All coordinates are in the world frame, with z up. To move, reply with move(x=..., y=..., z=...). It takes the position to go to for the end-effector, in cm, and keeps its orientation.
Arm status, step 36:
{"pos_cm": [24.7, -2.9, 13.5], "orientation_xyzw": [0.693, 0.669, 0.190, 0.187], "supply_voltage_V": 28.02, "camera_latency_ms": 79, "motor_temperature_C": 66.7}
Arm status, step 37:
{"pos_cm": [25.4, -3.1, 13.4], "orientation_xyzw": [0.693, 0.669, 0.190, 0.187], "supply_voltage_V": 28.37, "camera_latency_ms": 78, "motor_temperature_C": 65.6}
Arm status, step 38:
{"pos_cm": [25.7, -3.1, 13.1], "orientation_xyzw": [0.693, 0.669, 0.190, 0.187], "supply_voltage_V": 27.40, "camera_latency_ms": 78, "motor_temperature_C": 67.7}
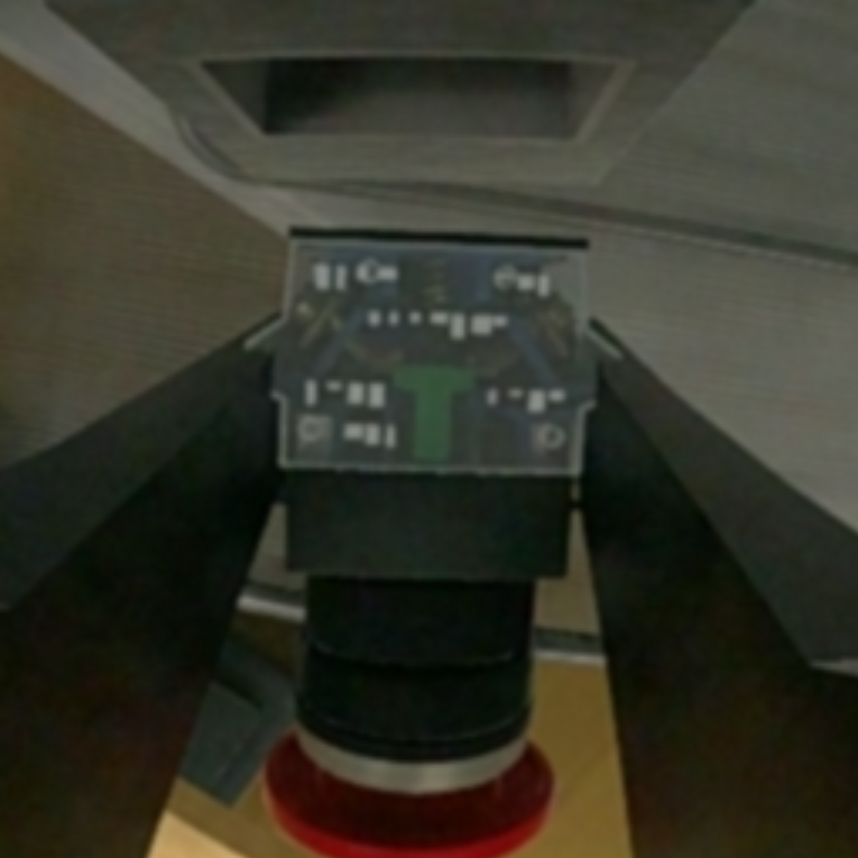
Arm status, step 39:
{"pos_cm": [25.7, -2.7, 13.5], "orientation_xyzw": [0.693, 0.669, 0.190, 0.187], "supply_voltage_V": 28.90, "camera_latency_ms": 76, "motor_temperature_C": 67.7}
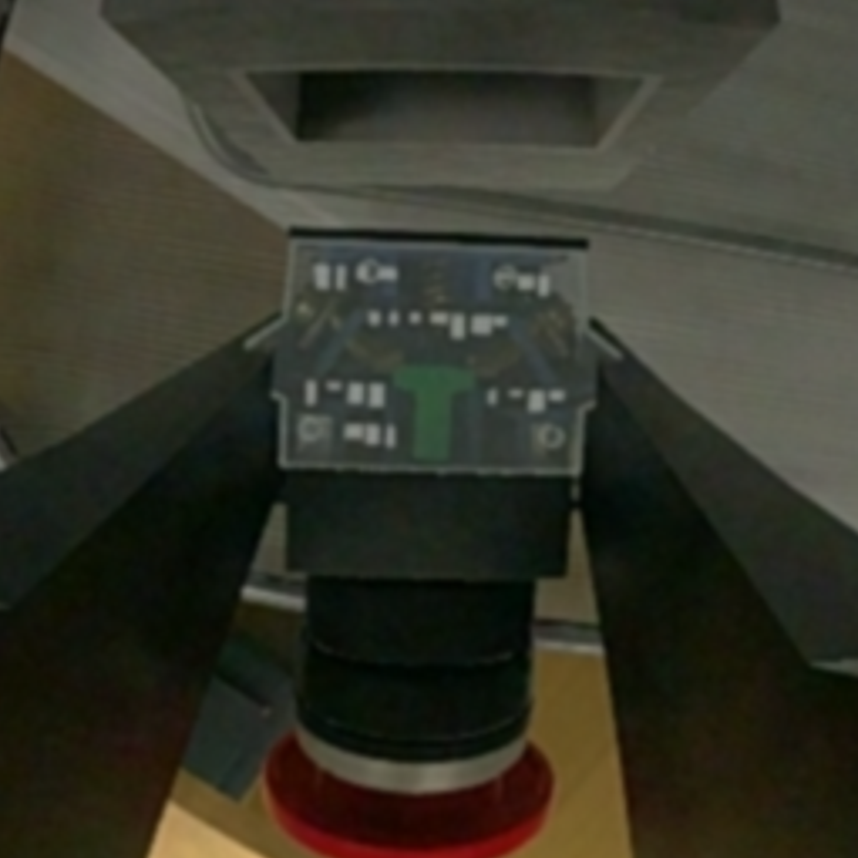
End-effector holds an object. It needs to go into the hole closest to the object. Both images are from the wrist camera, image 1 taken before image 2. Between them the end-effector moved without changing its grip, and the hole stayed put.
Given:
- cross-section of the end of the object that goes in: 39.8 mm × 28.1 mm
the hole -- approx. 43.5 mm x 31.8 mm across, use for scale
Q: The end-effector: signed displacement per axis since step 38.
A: [0.0, 0.4, 0.4]
